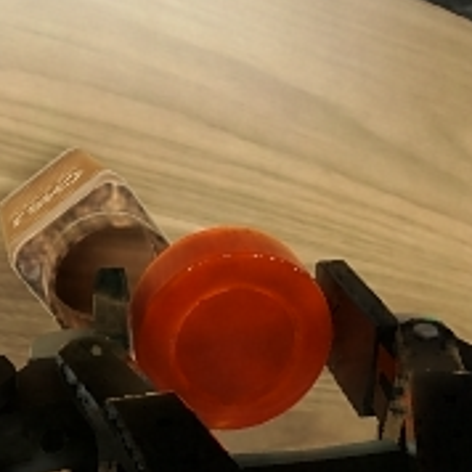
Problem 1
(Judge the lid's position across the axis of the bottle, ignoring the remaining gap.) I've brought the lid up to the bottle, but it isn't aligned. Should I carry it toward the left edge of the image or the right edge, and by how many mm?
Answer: The left edge, 18.7 mm
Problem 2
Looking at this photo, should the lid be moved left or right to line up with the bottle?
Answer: It should be moved left.
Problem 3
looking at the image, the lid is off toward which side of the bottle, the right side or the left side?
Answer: the right side
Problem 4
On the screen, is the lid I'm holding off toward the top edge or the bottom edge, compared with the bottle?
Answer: top
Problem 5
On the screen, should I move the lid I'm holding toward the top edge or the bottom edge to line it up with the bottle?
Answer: bottom
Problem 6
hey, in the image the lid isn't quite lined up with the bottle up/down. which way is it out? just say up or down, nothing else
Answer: up
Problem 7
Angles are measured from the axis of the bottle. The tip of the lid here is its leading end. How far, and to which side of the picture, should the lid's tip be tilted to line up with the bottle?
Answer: 10° to the left
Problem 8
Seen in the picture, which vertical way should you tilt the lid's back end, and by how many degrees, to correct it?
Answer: Up, 5°
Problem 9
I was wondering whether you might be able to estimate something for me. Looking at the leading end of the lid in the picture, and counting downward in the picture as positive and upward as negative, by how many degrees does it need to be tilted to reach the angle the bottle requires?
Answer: +5°
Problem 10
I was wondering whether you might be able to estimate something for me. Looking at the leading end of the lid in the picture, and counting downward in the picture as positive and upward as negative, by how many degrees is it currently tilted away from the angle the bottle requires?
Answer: -5°
